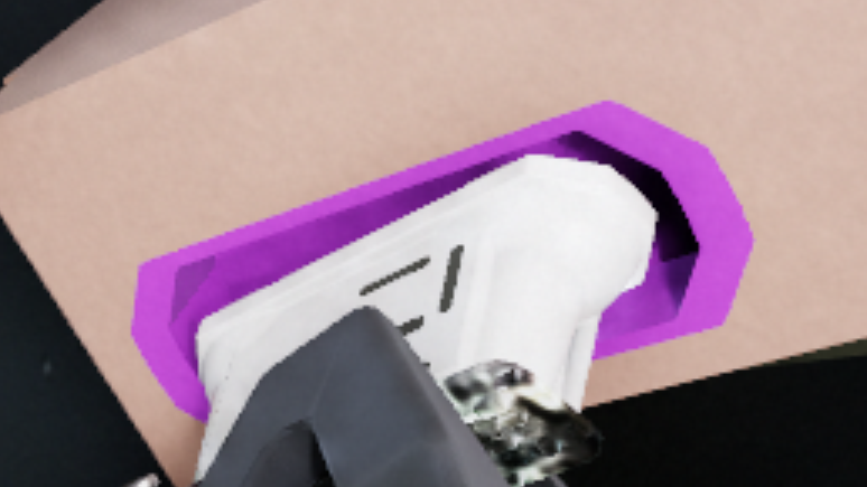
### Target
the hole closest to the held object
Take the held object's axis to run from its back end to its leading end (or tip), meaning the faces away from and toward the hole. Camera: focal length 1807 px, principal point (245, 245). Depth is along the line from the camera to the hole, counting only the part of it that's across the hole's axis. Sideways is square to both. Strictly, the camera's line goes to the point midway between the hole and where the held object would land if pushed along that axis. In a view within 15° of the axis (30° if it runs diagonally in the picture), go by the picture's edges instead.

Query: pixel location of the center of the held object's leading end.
(410, 290)
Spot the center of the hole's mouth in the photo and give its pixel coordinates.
(412, 292)
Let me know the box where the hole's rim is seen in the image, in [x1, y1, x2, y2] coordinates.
[170, 134, 694, 423]
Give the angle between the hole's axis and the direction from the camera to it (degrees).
37
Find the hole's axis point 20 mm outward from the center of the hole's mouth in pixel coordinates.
(350, 402)
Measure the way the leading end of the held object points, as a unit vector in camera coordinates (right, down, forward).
[0.23, -0.73, 0.65]
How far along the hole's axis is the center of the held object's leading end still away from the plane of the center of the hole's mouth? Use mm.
4.2 mm
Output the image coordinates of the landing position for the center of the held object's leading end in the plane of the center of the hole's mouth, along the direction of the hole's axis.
(422, 269)
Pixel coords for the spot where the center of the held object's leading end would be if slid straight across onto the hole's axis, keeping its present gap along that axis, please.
(400, 314)
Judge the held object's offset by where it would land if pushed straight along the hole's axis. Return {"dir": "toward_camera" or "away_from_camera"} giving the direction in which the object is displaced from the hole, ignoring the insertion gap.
{"dir": "toward_camera"}
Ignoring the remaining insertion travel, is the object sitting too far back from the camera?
No.
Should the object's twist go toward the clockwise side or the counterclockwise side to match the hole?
clockwise
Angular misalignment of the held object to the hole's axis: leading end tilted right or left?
left
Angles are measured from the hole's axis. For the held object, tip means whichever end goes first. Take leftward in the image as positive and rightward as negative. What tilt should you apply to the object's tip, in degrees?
-13°
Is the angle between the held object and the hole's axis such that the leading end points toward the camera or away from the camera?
toward
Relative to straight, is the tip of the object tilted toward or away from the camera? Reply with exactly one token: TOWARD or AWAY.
TOWARD
